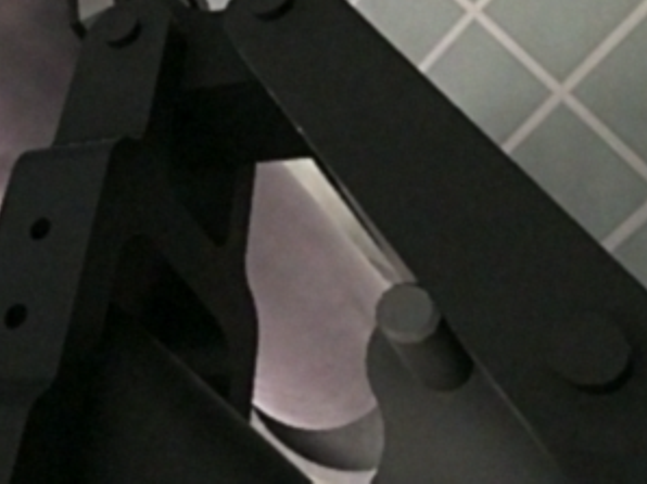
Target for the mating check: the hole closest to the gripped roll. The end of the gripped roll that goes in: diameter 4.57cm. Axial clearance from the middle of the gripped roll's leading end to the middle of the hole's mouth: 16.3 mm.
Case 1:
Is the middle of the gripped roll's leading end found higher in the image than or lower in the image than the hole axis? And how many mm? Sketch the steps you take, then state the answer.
Leading end at (311, 332), hole at (335, 359)
Gap along the axis ≈ 16.3 mm
Pushed straight in, it lands at (314, 345)
Its miss has a component of 15.9 px toward the top of the picture
Scale that way ≈ 4.19 px/mm
Offset = 15.9 / 4.19 = 3.8 mm
Final answer: Higher, 3.8 mm

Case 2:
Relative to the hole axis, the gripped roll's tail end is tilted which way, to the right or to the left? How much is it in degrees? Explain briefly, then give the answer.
Leading end at (311, 332)
50 mm back along its center line: (233, 259)
If it were straight, that would be at (298, 281)
The difference has a component of 60.3 px to the left
At about 4.63 px/mm, that's 60.3 / 4.63 = 13.0 mm
Its tail end leans asin(13.0 / 50) = 15° that way, so its leading end points to the right
Final answer: Left, 15°

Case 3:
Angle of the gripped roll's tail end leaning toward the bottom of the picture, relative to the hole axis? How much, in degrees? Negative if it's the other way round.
-7
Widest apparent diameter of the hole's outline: 225 px
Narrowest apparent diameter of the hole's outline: 192 px
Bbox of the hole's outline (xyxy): [236, 259, 442, 471]
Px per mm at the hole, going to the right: 4.0
